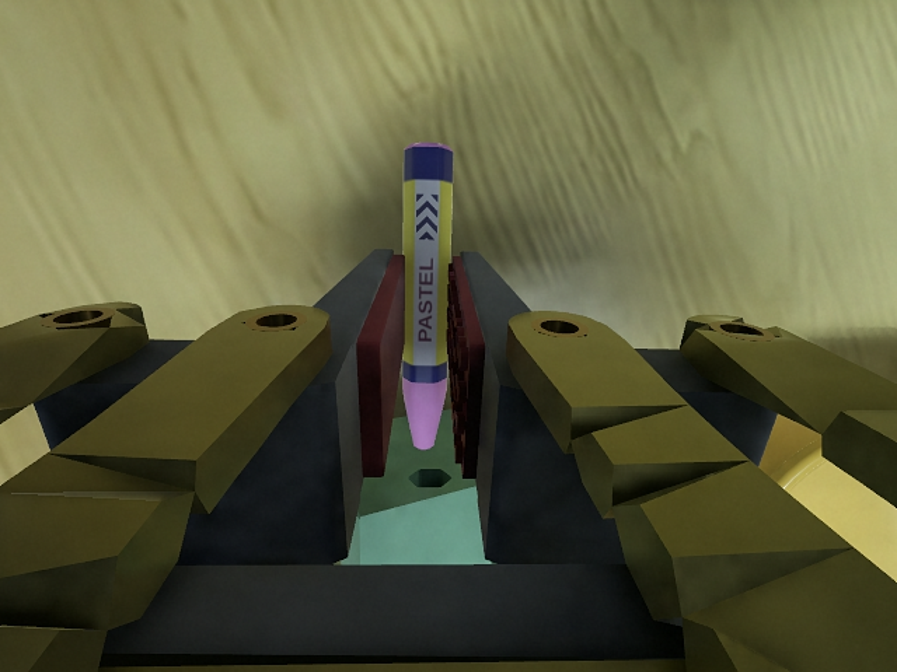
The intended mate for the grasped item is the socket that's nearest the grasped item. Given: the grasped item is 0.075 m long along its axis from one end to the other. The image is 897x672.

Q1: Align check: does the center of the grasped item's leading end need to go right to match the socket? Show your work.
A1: Leading end at (423, 446), socket at (429, 477)
Gap along the axis ≈ 12.4 mm
Pushed straight in, it lands at (423, 490)
Its miss has a component of 6.2 px left
Scale that way ≈ 3.59 px/mm
Offset = 6.2 / 3.59 = 1.7 mm
So: Yes

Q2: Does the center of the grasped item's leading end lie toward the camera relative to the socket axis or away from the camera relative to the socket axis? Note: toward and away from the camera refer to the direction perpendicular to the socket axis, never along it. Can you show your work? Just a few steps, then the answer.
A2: Leading end at (423, 446), socket at (429, 477)
Gap along the axis ≈ 12.4 mm
Pushed straight in, it lands at (423, 490)
Its miss has a component of 12.2 px toward the camera
Scale that way ≈ 1.75 px/mm
Offset = 12.2 / 1.75 = 7.0 mm
So: Toward

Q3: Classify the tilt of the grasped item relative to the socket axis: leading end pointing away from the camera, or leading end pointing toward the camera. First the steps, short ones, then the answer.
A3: If it were straight, the grasped item would be seen about 67° from end-on
It's seen about 64° from end-on
Its rear end leans 67 - 64 = 3° toward the camera, so its leading end points away from the camera
So: Away

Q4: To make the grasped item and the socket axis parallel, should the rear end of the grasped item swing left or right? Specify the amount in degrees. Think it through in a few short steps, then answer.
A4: Leading end at (423, 446)
50 mm back along its center line: (426, 256)
If it were straight, that would be at (424, 256)
The difference has a component of 2.9 px right
At about 4.07 px/mm, that's 2.9 / 4.07 = 0.7 mm
Its rear end leans asin(0.7 / 50) = 1° that way, so its leading end points left
So: Left, 1 degree
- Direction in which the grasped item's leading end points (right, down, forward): [-0.03, 0.98, 0.21]
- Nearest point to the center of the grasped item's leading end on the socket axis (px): (430, 436)
